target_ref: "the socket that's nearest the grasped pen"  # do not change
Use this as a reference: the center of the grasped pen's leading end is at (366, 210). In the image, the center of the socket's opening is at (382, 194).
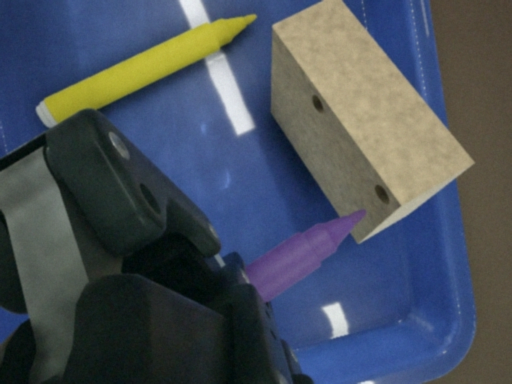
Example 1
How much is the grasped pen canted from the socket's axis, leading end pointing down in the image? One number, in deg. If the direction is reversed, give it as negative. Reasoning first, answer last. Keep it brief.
Leading end at (366, 210)
50 mm back along its center line: (260, 280)
If it were straight, that would be at (256, 273)
The difference has a component of 8.0 px down in the image
At about 2.68 px/mm, that's 8.0 / 2.68 = 3.0 mm
Its rear end leans asin(3.0 / 50) = 3° that way, so its leading end points up in the image
=> -3

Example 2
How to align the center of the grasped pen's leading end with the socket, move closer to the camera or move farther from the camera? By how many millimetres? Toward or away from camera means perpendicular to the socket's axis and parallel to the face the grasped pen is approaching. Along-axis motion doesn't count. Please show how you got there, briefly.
Leading end at (366, 210), socket at (382, 194)
Gap along the axis ≈ 5.5 mm
Pushed straight in, it lands at (377, 203)
Its miss has a component of 8.8 px farther from the camera
Scale that way ≈ 1.01 px/mm
Offset = 8.8 / 1.01 = 8.7 mm
=> 8.7 mm closer

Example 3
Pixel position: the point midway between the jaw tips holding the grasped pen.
(230, 289)

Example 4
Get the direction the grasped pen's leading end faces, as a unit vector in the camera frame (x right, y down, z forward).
[0.84, -0.53, 0.14]

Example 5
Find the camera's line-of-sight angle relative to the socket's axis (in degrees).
67

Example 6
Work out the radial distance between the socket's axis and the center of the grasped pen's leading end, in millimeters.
8.9
